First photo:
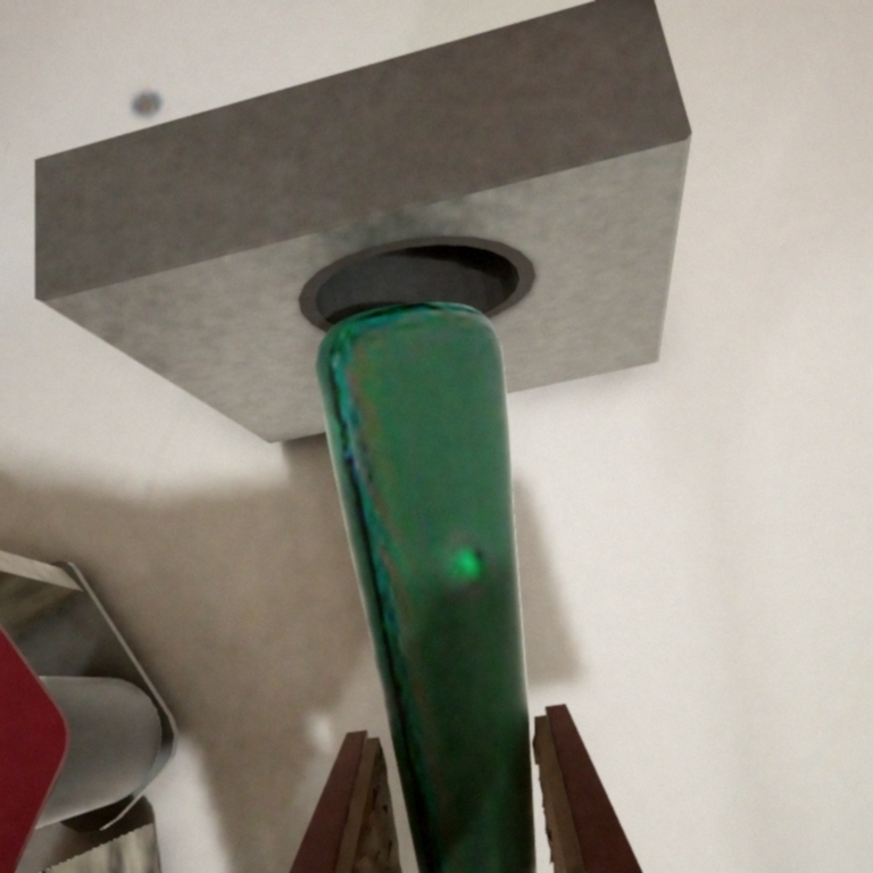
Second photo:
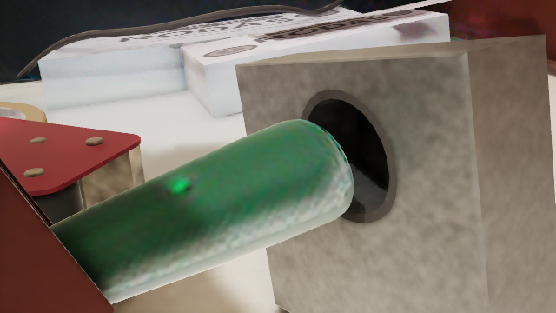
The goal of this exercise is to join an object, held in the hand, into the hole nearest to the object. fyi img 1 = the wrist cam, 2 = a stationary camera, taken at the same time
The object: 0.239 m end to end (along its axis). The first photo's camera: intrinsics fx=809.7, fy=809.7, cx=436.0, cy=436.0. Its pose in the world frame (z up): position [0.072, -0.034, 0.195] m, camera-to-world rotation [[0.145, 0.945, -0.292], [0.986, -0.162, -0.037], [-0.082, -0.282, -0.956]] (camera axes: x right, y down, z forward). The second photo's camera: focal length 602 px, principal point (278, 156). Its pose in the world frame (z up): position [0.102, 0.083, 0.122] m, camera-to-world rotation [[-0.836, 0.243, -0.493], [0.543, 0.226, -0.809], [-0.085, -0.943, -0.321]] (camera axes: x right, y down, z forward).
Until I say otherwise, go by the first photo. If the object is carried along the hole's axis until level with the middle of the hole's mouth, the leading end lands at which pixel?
(401, 301)
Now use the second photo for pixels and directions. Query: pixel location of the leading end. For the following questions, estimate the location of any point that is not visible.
(323, 164)
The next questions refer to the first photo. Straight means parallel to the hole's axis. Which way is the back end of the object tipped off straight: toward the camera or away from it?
The back end is tipped away from the camera.
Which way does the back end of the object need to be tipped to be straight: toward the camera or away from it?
The back end needs to be tipped toward the camera.
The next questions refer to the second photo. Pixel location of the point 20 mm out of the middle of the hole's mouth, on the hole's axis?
(281, 176)
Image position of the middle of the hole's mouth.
(343, 157)
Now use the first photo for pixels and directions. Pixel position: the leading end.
(404, 326)
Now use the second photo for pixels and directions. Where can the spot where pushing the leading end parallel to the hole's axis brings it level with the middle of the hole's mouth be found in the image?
(336, 160)
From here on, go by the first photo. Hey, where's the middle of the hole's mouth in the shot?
(418, 294)
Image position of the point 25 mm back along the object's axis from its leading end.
(424, 467)
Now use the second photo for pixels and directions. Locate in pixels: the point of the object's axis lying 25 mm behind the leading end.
(243, 198)
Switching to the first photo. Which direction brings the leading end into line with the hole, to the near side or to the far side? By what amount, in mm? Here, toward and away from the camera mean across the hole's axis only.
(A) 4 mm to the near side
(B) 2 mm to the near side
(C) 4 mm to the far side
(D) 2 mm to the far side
B
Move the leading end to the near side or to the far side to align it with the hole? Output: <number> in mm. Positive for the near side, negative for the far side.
+2
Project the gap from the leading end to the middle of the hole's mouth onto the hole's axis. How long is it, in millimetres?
5 mm
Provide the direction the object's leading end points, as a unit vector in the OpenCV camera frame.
[-0.14, -0.97, 0.20]
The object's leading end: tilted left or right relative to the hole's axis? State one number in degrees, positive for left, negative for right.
0
